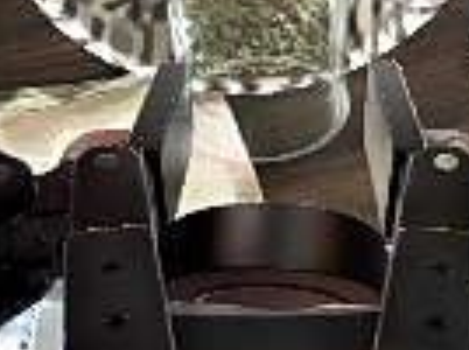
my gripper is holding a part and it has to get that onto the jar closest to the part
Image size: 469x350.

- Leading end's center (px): (272, 255)
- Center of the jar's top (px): (262, 114)
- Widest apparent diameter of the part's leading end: 229 px
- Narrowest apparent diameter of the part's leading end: 94 px
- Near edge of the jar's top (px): (259, 55)
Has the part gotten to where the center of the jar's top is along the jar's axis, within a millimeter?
No
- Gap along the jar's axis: 33.1 mm
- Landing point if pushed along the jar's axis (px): (265, 121)
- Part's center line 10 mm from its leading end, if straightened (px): (274, 303)
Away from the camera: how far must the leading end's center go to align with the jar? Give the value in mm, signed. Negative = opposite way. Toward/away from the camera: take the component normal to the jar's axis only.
-2.6
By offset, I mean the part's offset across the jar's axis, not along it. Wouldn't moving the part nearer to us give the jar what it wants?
Yes
